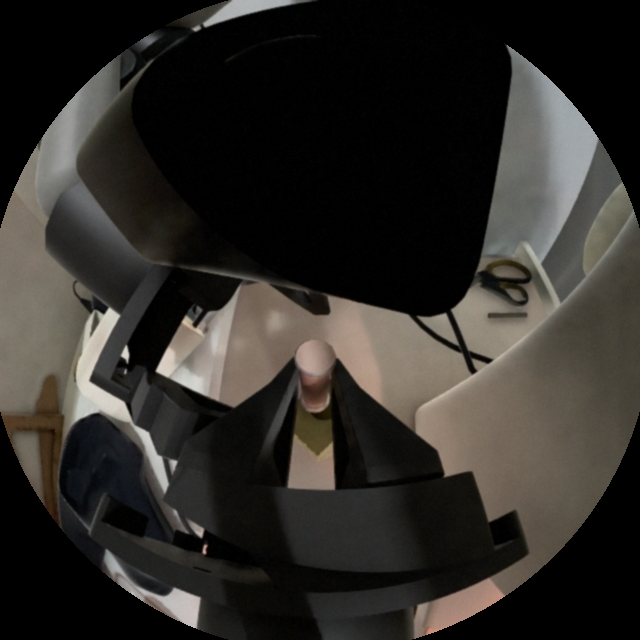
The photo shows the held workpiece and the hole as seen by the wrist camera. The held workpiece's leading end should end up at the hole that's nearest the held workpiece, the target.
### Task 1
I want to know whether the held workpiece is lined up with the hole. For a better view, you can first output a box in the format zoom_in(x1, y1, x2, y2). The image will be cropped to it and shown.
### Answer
zoom_in(260, 340, 370, 450)
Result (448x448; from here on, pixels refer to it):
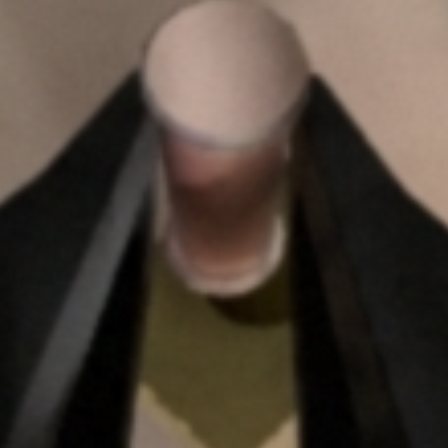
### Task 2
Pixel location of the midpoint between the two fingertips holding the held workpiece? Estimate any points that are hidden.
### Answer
[226, 106]
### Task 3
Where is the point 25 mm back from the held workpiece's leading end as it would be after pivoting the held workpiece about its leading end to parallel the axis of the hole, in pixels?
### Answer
[221, 174]
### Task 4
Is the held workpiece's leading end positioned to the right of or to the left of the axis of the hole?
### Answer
Left
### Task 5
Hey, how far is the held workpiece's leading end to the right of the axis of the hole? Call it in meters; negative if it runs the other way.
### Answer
-0.0060
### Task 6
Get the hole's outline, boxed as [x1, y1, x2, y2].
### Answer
[198, 213, 321, 327]
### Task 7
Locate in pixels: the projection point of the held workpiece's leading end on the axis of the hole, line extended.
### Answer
[262, 245]
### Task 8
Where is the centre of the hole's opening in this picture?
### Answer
[260, 269]
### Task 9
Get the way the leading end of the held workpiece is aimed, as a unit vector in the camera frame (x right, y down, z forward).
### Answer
[-0.02, 0.65, 0.76]
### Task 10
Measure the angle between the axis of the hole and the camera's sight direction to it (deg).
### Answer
19.0°
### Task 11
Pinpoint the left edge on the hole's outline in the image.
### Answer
[197, 267]
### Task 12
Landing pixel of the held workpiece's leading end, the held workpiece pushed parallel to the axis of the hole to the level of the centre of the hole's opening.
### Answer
[223, 265]
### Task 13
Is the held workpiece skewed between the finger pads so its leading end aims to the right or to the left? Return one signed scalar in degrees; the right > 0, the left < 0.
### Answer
0.1
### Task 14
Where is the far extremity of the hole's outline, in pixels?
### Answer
[261, 212]
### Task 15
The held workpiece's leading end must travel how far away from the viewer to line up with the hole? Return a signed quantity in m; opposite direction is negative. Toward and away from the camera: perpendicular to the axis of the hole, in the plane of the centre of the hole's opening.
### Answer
-0.0005
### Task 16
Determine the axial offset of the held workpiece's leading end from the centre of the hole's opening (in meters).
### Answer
0.0116 m
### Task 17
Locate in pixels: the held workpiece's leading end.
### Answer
[223, 241]
